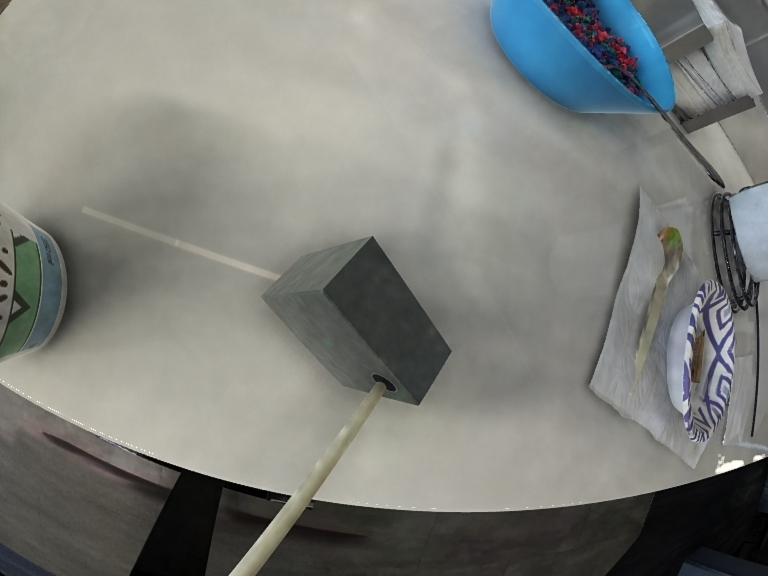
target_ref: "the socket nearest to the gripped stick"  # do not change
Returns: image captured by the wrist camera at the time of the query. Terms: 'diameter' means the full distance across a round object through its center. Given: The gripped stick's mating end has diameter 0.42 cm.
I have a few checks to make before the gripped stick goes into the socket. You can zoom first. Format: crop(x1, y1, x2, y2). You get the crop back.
crop(330, 340, 430, 440)
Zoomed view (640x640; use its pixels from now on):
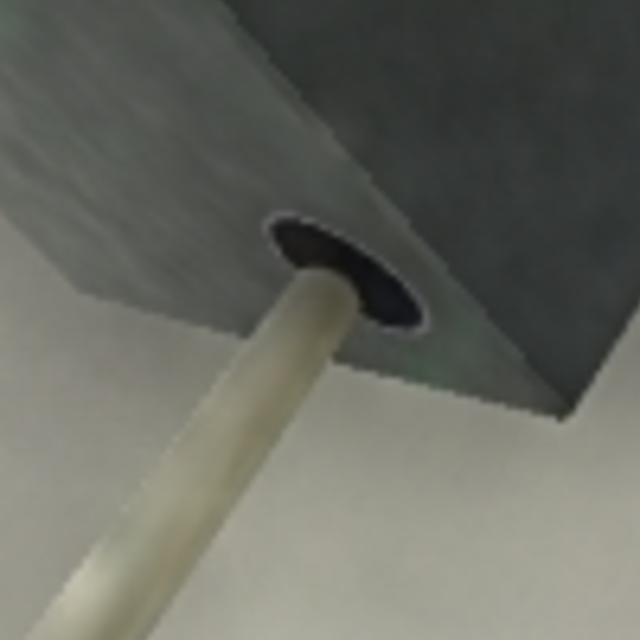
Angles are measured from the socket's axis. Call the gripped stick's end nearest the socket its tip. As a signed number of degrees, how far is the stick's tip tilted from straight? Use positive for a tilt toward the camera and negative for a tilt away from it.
-10°
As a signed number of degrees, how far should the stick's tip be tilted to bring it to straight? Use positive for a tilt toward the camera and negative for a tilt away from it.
+10°
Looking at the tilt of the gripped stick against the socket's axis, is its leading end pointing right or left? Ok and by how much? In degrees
left, 1 degree
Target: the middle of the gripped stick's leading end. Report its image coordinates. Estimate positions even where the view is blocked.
[335, 283]
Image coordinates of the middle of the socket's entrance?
[346, 275]
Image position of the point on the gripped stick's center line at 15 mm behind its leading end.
[172, 519]
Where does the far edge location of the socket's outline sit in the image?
[330, 297]
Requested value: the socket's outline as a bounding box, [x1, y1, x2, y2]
[271, 218, 422, 329]
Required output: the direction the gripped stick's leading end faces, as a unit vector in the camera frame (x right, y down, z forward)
[0.49, -0.57, 0.66]
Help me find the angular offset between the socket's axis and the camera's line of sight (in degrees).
71 degrees
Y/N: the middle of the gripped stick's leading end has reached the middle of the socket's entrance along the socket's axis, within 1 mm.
yes
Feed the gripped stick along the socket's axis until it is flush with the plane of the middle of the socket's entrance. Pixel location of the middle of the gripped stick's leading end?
[343, 272]
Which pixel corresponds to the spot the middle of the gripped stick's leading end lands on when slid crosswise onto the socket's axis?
[338, 286]
